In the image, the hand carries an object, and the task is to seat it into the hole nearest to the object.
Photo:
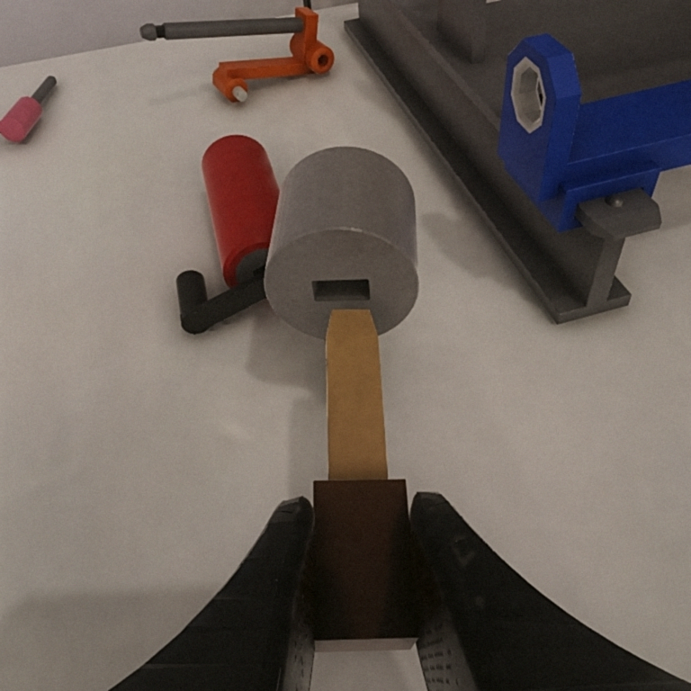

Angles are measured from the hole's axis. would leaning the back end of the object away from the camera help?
no

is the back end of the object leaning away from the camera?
yes

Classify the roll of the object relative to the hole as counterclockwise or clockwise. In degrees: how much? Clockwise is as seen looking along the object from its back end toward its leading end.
6.3° clockwise

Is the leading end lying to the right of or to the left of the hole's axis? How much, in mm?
2.6 mm right

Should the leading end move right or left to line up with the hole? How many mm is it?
2.6 mm left

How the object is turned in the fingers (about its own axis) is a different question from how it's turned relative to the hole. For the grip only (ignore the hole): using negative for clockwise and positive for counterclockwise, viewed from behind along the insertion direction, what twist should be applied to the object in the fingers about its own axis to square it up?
2.7°

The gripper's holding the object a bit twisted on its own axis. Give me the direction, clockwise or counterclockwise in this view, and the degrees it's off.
Clockwise, 2.7°

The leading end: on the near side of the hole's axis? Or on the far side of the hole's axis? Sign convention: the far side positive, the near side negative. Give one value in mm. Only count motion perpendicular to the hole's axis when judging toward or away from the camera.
-4.9

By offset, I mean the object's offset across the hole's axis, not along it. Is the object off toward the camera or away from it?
toward

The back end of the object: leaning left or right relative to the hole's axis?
Right

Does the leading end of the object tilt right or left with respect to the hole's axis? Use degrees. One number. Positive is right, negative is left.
-4.4
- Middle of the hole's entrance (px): (341, 290)
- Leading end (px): (350, 310)
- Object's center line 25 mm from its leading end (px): (354, 401)
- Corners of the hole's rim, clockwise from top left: (311, 280), (368, 279), (370, 300), (314, 301)
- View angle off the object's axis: 52.7°
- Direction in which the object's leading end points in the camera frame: [-0.03, -0.83, 0.56]

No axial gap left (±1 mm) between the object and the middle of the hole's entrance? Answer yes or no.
No
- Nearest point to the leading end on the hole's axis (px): (338, 324)
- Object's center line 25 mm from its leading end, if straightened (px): (346, 393)
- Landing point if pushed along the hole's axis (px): (352, 277)
